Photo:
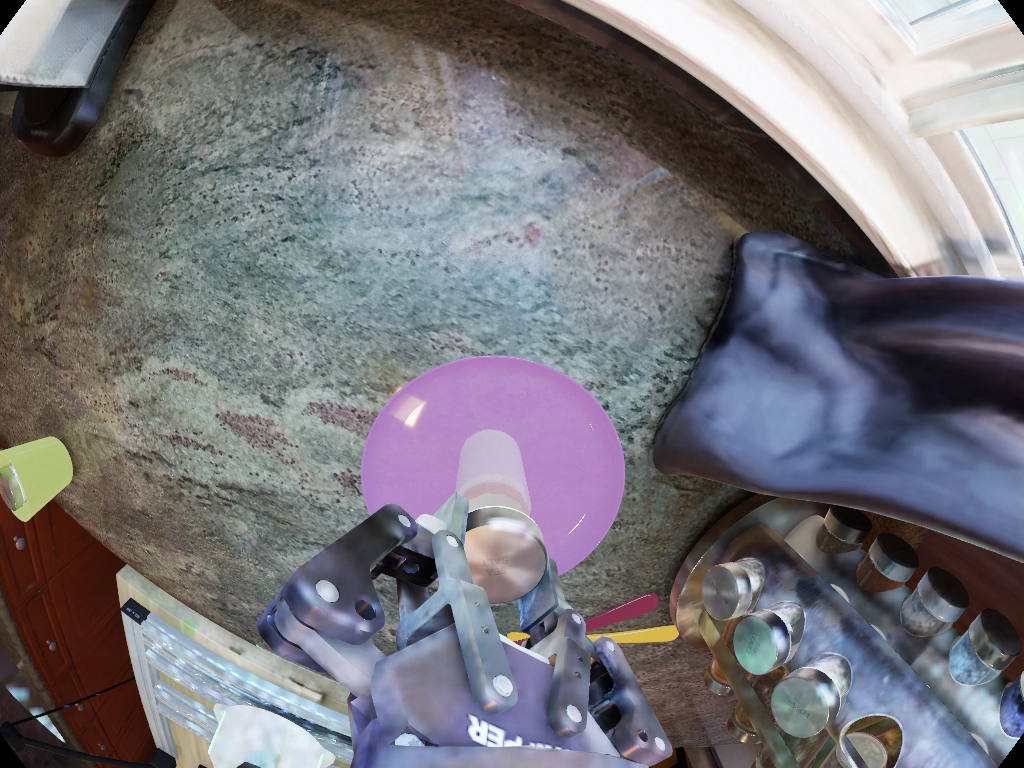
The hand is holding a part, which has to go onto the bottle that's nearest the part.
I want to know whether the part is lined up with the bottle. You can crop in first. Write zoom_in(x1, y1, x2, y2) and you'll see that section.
zoom_in(380, 440, 560, 620)
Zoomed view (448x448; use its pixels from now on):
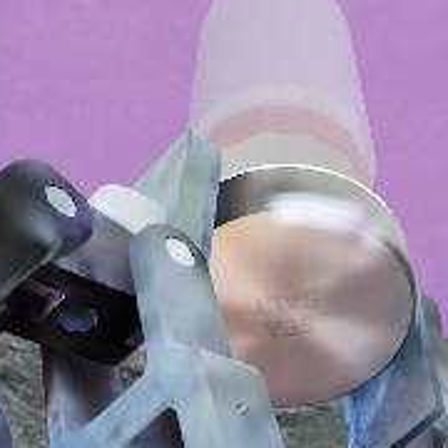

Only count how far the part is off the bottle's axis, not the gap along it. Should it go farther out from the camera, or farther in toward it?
Farther out from the camera, 6 mm.

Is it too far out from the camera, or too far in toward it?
Too far in toward the camera, 6 mm.
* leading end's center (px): (284, 269)
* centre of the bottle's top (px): (280, 205)
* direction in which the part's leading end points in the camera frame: [-0.08, -0.21, 0.97]
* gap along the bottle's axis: 32 mm
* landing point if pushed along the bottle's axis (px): (281, 180)
